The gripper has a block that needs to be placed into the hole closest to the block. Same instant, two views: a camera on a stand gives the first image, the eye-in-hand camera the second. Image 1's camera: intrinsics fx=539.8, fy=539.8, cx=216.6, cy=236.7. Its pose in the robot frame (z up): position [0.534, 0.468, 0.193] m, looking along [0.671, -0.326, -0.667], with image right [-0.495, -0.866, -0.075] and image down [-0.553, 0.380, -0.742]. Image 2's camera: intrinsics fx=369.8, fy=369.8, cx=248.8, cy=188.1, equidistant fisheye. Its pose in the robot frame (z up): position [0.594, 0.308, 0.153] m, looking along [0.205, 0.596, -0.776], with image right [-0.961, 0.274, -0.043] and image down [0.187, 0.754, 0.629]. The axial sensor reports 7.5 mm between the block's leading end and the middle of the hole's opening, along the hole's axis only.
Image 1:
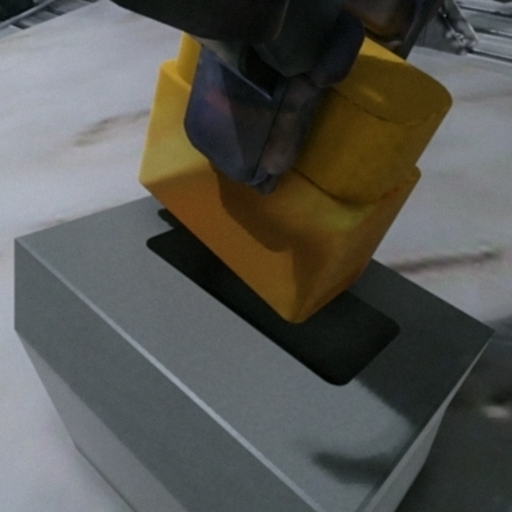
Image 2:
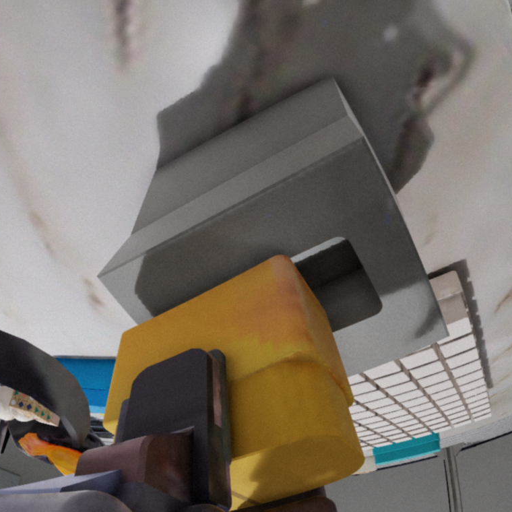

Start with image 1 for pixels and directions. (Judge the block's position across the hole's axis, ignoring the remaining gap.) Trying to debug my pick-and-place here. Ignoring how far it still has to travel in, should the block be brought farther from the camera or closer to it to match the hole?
Closer
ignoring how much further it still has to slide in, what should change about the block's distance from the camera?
make it closer
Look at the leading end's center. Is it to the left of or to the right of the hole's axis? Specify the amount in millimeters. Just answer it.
11 mm left
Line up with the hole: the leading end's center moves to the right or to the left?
Right
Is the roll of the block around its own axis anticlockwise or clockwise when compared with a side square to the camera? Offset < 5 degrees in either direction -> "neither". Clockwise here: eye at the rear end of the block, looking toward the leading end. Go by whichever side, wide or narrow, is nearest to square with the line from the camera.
Clockwise
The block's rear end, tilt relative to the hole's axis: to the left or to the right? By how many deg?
5 degrees right
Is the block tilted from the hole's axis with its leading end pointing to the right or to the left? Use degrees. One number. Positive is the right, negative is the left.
-5
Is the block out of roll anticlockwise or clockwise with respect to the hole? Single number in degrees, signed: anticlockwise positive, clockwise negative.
-1
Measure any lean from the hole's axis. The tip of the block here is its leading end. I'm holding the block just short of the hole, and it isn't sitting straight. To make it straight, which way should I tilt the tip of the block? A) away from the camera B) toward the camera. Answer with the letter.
B
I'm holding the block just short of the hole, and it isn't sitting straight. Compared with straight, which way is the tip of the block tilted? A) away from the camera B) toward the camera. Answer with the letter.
A
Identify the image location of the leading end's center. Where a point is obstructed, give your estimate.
(246, 224)
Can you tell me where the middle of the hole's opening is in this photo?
(268, 283)
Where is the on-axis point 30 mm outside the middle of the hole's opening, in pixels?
(300, 186)
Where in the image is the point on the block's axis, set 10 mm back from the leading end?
(256, 198)
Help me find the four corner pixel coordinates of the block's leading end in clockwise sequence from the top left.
(132, 176), (211, 146), (365, 274), (293, 329)
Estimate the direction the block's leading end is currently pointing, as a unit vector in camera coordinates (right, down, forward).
[-0.23, 0.69, 0.69]
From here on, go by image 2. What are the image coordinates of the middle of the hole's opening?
(276, 313)
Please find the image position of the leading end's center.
(221, 329)
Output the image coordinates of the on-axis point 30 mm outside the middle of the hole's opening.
(268, 381)
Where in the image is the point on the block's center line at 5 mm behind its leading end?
(221, 339)
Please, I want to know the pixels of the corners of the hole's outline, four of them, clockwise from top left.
(170, 308), (344, 232), (386, 310), (223, 369)
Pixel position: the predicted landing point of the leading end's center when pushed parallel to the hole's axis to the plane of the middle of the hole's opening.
(225, 314)
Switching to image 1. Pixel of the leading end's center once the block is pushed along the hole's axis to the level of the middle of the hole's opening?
(240, 246)
